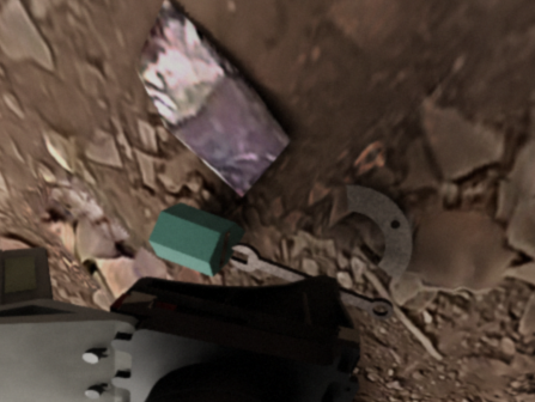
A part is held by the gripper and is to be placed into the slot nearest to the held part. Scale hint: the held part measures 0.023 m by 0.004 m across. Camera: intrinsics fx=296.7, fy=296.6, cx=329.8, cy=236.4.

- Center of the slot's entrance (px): (224, 249)

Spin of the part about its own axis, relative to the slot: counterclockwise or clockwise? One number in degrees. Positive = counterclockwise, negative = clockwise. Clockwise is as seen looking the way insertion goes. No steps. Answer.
11

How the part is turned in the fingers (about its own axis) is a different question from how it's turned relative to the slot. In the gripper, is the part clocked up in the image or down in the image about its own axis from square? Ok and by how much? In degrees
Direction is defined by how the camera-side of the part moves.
10° down

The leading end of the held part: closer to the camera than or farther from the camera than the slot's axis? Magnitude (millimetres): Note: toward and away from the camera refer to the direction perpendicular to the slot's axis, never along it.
Unclear from this view: somewhere between 4 mm closer and 7 mm farther. A closer look or another angle would help.
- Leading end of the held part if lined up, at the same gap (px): (232, 252)
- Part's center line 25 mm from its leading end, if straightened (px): (264, 264)

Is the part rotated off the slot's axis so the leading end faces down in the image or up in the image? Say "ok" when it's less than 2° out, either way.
ok
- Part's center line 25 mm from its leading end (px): (264, 264)
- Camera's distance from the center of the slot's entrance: 23.0 cm
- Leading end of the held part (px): (232, 252)
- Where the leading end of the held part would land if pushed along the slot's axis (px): (223, 249)
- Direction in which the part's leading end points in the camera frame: [-0.94, -0.35, 0.02]
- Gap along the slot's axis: 6 mm
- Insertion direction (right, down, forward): [-0.94, -0.35, 0.03]
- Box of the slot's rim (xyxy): [219, 233, 229, 265]
